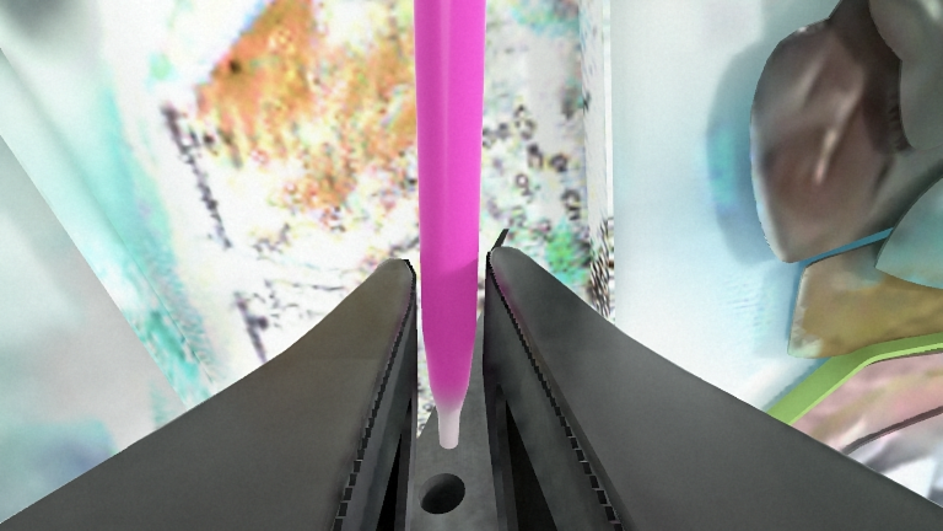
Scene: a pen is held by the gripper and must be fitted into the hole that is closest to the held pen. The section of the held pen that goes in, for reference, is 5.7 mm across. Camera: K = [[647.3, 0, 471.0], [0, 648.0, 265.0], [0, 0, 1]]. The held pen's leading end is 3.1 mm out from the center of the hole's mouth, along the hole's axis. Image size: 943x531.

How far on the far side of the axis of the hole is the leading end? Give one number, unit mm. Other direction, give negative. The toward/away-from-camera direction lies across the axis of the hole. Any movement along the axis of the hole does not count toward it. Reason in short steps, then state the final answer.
Leading end at (448, 441), hole at (441, 493)
Gap along the axis ≈ 3.1 mm
Pushed straight in, it lands at (452, 455)
Its miss has a component of 31.8 px further from the camera
Scale that way ≈ 5.31 px/mm
Offset = 31.8 / 5.31 = 6.0 mm
=> 6.0
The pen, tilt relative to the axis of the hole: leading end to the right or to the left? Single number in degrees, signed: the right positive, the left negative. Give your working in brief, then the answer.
Leading end at (448, 441)
50 mm back along its center line: (449, 120)
If it were straight, that would be at (356, 129)
The difference has a component of 90.4 px to the right
At about 9.19 px/mm, that's 90.4 / 9.19 = 9.8 mm
Its rear end leans asin(9.8 / 50) = 11° that way, so its leading end points to the left
=> -11
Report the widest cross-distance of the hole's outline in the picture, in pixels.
49
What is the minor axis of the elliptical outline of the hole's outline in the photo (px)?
39
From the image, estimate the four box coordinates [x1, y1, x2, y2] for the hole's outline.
[417, 473, 465, 514]
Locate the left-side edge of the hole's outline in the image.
(418, 501)
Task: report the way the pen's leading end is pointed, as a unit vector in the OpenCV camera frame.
[-0.02, 0.84, 0.54]
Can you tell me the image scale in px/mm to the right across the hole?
7.0
